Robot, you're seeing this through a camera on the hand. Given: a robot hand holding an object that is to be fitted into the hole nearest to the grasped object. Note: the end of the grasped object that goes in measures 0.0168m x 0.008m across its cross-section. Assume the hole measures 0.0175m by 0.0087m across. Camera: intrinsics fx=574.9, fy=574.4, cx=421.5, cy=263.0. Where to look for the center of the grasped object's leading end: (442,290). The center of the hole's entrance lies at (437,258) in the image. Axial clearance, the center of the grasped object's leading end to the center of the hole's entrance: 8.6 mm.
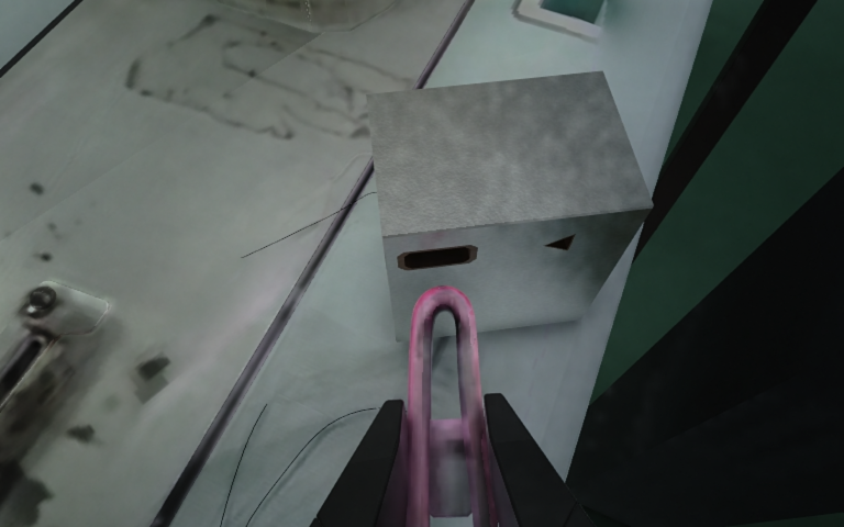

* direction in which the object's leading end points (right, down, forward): [-0.02, -0.86, 0.51]
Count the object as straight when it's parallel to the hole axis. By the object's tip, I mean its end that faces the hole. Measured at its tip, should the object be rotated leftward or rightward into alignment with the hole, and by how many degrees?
Leftward, 6°
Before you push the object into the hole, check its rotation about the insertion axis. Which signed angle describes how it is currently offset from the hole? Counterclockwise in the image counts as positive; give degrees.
+5°
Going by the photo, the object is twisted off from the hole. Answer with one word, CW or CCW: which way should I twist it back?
CW
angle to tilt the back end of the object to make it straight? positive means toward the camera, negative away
-4°
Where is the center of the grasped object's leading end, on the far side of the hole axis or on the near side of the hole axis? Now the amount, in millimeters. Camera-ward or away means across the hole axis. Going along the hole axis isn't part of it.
far side, 2 mm
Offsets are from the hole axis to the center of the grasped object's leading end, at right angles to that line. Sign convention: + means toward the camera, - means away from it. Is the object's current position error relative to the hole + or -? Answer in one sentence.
The error is -.
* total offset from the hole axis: 2 mm
